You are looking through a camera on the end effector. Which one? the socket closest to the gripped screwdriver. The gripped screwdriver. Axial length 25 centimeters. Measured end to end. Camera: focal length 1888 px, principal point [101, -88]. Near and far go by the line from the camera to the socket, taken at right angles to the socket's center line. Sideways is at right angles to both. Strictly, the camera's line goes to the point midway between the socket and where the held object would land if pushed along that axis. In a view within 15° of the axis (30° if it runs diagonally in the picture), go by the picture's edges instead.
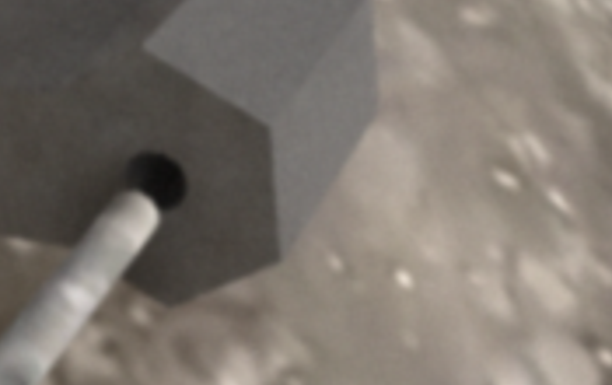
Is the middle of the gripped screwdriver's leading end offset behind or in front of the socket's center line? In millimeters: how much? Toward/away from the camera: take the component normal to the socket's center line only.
Behind, 5 mm

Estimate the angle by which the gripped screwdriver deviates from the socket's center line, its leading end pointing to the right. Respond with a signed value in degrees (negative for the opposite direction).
0
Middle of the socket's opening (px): [155, 181]
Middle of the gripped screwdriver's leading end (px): [135, 213]
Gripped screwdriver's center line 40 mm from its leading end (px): [31, 341]
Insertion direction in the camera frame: [0.40, -0.33, 0.85]
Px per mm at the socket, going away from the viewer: 5.0
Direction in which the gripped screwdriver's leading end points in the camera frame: [0.39, -0.33, 0.86]
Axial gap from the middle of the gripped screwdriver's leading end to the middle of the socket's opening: 3 mm
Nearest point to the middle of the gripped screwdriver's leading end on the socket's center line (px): [147, 190]
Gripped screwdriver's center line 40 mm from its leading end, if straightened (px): [30, 342]
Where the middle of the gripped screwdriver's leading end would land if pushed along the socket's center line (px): [142, 204]
